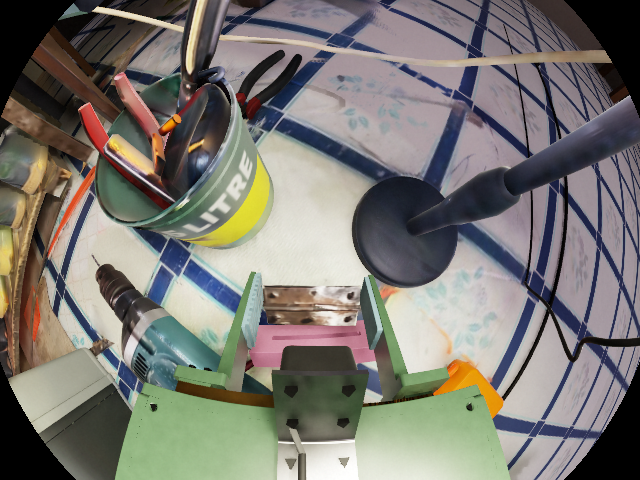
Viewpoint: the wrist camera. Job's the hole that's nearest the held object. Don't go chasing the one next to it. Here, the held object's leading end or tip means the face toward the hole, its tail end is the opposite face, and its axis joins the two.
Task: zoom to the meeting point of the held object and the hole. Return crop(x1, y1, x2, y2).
crop(240, 220, 420, 400)
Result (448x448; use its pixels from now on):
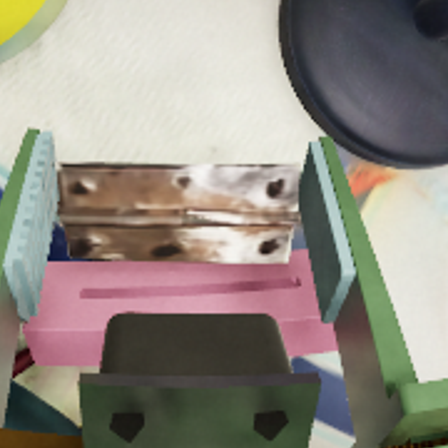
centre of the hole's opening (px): (189, 290)
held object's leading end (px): (179, 261)
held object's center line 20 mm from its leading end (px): (182, 216)
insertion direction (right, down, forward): [0.04, 0.91, 0.41]
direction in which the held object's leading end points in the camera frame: [-0.06, 0.90, 0.43]
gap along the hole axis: 14.8 mm
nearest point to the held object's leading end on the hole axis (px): (187, 259)
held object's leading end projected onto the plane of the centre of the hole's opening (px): (182, 292)
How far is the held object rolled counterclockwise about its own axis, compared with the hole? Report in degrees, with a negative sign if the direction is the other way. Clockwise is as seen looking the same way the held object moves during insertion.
0
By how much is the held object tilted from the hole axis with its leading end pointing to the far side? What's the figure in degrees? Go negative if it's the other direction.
1
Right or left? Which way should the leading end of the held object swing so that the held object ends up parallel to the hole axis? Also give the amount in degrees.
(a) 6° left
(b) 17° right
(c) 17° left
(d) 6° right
d
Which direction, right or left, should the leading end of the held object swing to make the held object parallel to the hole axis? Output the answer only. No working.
right
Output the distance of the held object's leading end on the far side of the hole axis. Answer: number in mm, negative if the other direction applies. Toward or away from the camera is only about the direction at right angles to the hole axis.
-0.7
